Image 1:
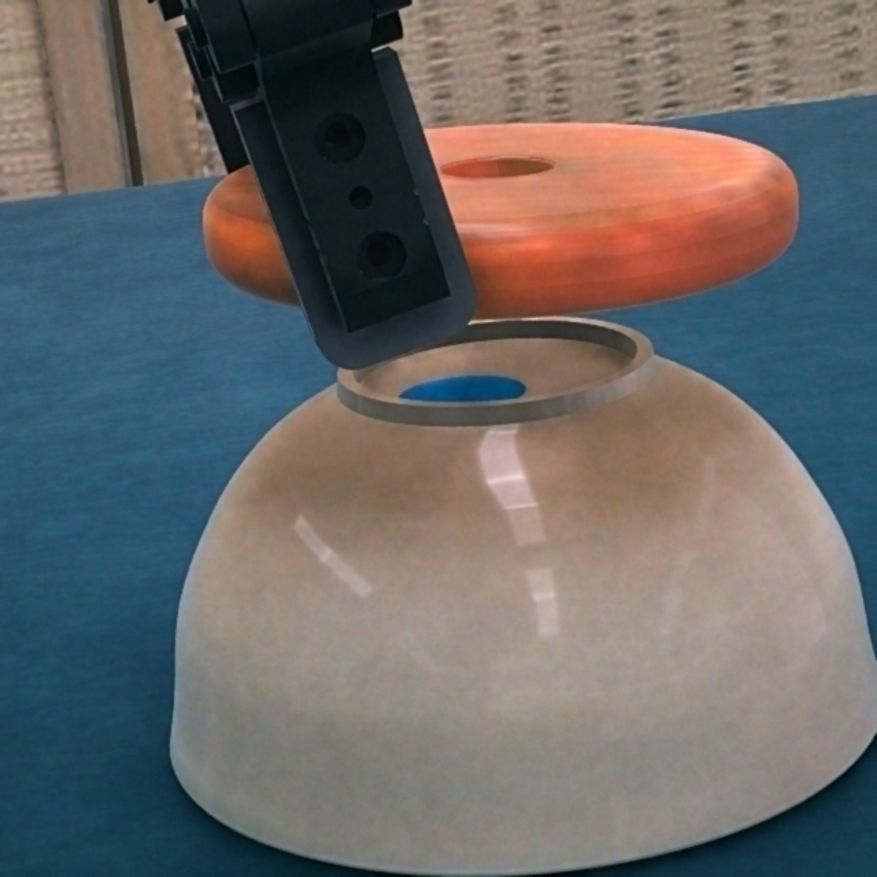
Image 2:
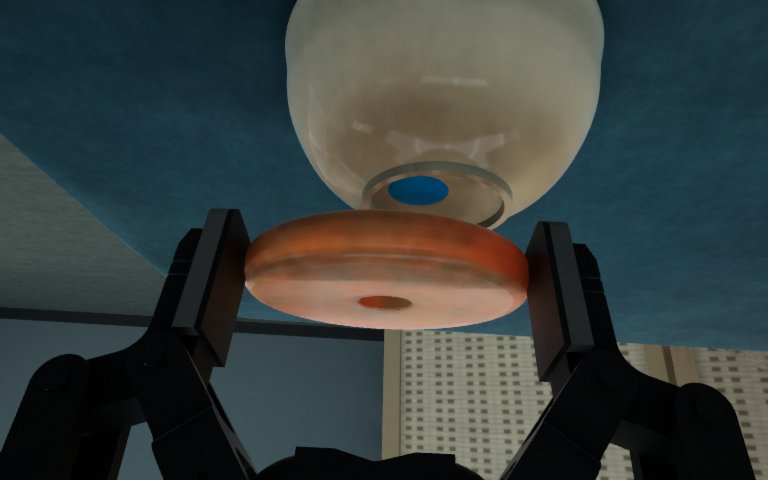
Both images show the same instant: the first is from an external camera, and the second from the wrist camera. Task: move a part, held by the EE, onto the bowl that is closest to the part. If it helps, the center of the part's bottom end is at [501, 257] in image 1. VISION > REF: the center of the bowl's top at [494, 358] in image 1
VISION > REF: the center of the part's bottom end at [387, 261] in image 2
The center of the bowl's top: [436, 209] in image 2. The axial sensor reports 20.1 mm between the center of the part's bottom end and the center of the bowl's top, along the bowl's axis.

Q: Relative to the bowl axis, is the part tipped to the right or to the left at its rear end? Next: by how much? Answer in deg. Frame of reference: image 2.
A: 1° right
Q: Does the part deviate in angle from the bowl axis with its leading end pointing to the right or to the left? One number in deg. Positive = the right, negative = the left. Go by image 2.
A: -1
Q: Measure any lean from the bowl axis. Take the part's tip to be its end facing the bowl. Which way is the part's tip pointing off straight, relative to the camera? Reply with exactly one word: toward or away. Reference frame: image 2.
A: toward
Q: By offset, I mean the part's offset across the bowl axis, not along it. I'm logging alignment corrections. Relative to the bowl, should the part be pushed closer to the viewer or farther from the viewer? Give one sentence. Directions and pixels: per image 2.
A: It should be pushed farther from the viewer.
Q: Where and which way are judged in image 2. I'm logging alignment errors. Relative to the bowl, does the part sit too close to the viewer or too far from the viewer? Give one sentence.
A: It sits too close to the viewer.
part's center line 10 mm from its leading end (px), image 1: [498, 191]
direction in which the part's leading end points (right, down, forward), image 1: [0.05, 0.96, 0.28]
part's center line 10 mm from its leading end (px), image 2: [385, 291]
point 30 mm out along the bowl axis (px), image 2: [434, 294]
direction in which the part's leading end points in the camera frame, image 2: [0.04, -0.93, 0.36]
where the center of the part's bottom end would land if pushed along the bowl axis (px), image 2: [390, 206]
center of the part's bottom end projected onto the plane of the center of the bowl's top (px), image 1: [512, 384]
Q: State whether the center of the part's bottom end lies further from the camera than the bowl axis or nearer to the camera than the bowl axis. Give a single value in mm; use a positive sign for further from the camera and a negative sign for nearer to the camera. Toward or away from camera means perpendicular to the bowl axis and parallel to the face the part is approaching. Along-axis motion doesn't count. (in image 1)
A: -15.3
